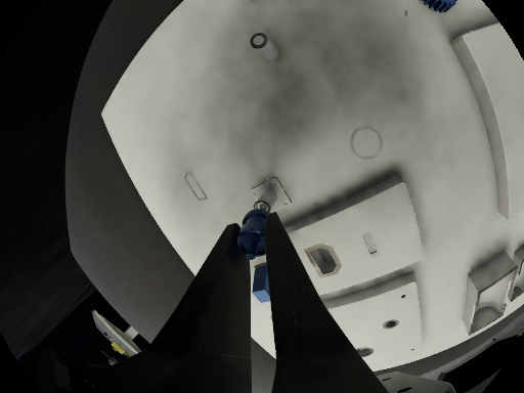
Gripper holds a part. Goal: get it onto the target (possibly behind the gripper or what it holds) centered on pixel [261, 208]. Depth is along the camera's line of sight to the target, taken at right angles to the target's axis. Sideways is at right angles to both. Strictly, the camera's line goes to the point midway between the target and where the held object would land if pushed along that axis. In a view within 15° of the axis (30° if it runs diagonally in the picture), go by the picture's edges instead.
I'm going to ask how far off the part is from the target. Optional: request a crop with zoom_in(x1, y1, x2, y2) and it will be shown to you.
zoom_in(190, 180, 300, 290)
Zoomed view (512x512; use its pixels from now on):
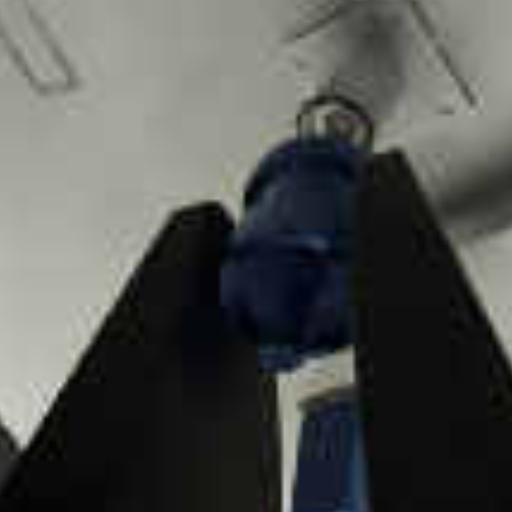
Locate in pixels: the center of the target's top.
[332, 134]
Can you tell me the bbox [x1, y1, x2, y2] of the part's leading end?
[248, 132, 401, 264]
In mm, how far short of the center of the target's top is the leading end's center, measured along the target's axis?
10 mm
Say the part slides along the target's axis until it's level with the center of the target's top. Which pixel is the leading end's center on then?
[355, 156]
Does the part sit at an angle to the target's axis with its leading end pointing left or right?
left
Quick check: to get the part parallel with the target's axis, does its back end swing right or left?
left
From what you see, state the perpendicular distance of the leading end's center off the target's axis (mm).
3
